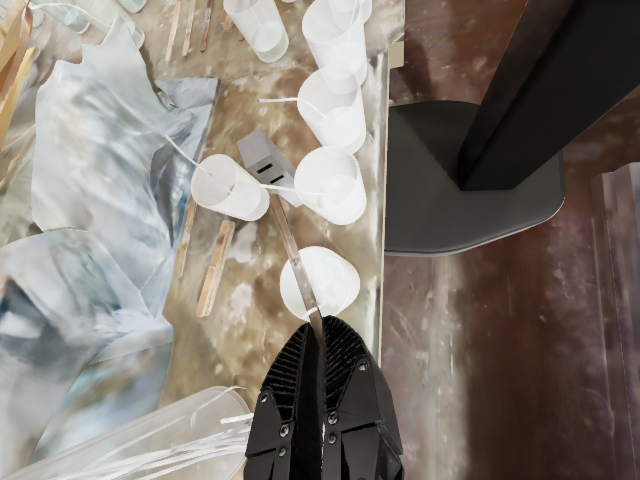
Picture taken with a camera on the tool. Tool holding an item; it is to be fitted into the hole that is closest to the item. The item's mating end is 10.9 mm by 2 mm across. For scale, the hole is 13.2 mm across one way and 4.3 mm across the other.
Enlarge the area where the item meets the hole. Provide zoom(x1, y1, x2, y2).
zoom(210, 130, 320, 240)
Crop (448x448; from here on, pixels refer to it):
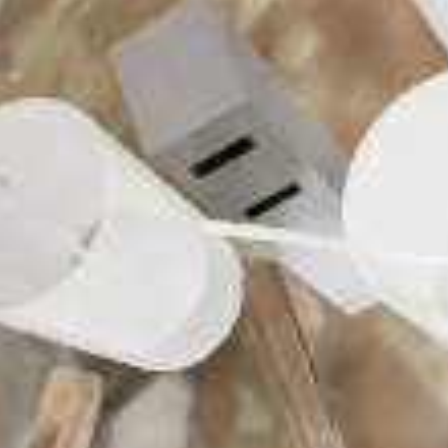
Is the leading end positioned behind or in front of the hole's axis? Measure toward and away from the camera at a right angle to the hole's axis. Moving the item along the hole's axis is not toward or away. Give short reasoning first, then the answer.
Leading end at x=252, y=261, hole at x=223, y=157
Gap along the axis ≈ 23.2 mm
Pushed straight in, it lands at x=217, y=166
Its miss has a component of 6.7 px away from the viewer
Scale that way ≈ 3.03 px/mm
Offset = 6.7 / 3.03 = 2.2 mm
Answer: Behind
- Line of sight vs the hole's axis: 54 degrees
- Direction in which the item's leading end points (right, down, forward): [-0.35, -0.89, 0.29]
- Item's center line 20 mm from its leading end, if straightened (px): x=285, y=348
